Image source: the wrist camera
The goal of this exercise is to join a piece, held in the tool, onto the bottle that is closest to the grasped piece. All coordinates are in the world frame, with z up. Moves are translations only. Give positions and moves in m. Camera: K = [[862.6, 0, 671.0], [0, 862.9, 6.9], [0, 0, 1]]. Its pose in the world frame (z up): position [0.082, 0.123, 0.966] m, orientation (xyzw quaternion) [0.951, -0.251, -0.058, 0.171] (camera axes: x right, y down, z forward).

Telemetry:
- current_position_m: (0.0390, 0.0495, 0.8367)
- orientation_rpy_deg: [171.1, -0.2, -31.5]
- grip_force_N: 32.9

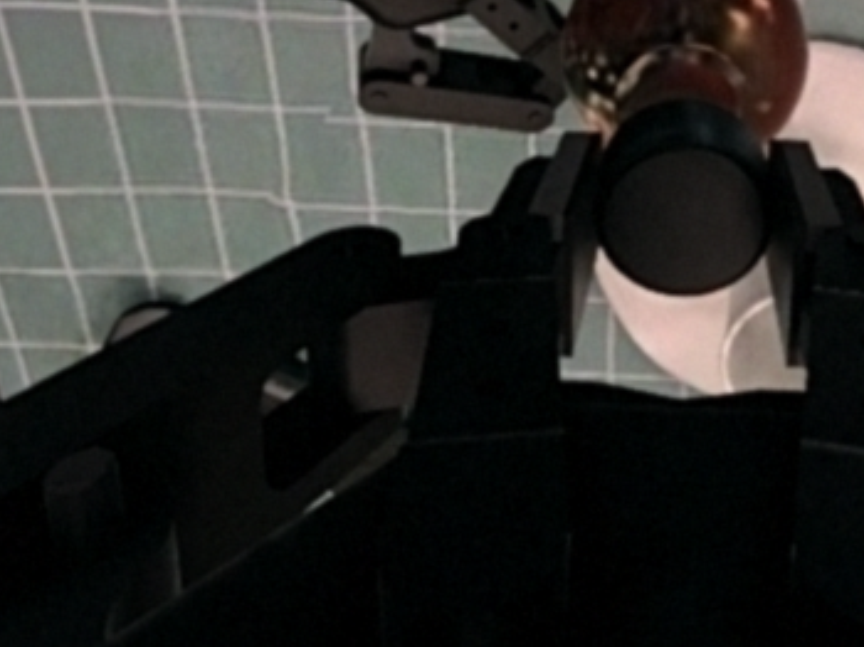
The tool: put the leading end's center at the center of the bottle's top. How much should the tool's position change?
(-0.0029, -0.0040, -0.0206)
